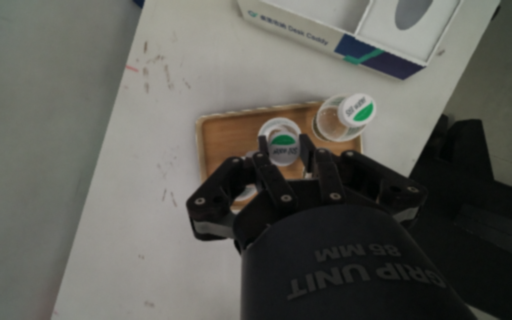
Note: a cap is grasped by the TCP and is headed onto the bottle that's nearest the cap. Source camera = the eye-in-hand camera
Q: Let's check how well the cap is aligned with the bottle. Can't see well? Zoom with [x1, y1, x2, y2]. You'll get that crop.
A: [230, 90, 330, 190]
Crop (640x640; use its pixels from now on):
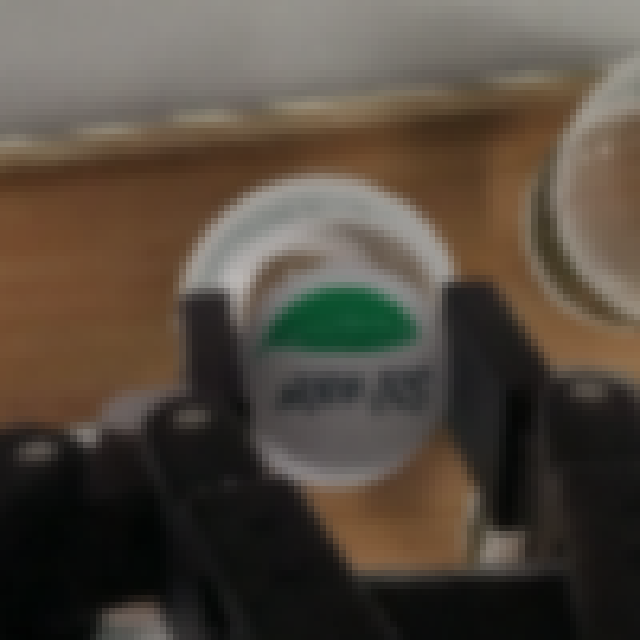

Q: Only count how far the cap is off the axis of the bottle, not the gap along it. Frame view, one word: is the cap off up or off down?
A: down

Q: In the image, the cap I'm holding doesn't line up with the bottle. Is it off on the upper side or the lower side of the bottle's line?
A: lower

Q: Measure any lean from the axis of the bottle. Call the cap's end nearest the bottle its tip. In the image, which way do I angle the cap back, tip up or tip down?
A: Tip up

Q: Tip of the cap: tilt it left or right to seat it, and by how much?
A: Right by 10°
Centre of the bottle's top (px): (288, 313)
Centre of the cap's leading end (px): (333, 383)
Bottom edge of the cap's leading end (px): (335, 488)
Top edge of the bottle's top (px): (288, 232)
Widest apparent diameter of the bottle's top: 160 px
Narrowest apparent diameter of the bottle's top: 155 px
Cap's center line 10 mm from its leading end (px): (341, 372)
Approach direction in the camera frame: [0.17, -0.08, 0.98]
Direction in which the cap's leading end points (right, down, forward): [0.00, 0.11, 0.99]

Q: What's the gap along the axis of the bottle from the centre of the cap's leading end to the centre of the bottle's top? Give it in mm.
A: Unclear from nearly end-on: roughly 5 to 29 mm. A look from the side would help.
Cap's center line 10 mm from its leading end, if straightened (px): (329, 385)
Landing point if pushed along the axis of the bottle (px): (336, 381)
